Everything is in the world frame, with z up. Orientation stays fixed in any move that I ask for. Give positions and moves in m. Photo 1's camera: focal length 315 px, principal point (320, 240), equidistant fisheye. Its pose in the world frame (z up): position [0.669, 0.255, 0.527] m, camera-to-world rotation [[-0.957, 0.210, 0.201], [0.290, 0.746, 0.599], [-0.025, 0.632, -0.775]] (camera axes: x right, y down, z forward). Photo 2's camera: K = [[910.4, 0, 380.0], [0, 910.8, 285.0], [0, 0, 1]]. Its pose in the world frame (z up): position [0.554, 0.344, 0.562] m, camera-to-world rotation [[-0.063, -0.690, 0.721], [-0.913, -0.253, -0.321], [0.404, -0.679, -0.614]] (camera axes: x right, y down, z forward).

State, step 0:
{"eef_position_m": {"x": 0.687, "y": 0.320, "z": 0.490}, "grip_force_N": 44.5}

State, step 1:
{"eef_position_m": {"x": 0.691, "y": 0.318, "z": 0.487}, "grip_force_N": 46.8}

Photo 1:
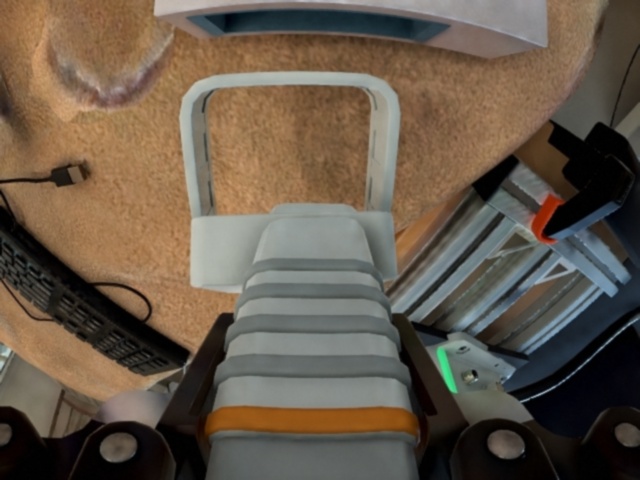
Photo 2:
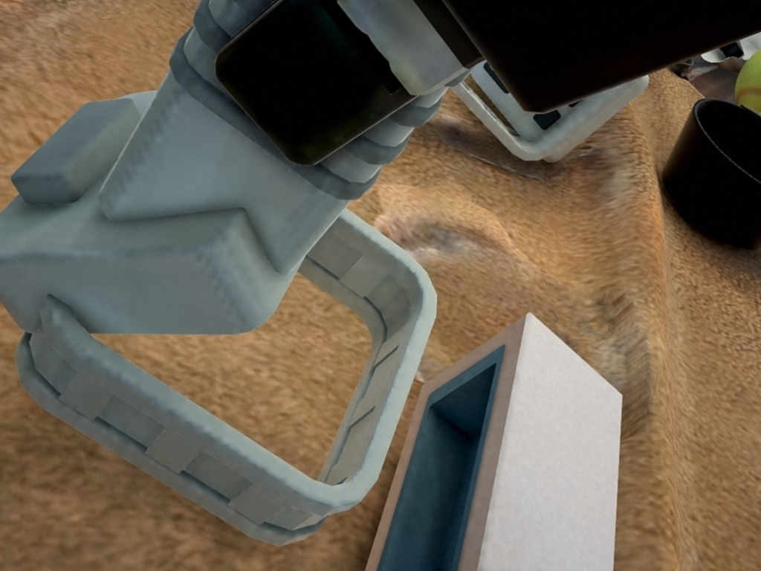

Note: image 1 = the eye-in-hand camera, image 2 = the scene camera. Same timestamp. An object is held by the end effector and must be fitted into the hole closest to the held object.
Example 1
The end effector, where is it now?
{"x": 0.691, "y": 0.318, "z": 0.487}
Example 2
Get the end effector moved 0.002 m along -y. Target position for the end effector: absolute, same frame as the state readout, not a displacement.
{"x": 0.691, "y": 0.316, "z": 0.487}
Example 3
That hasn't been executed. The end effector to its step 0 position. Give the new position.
{"x": 0.687, "y": 0.320, "z": 0.490}
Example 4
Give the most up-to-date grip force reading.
46.8 N
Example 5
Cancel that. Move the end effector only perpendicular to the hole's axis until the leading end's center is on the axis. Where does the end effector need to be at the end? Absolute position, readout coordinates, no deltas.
{"x": 0.682, "y": 0.321, "z": 0.486}
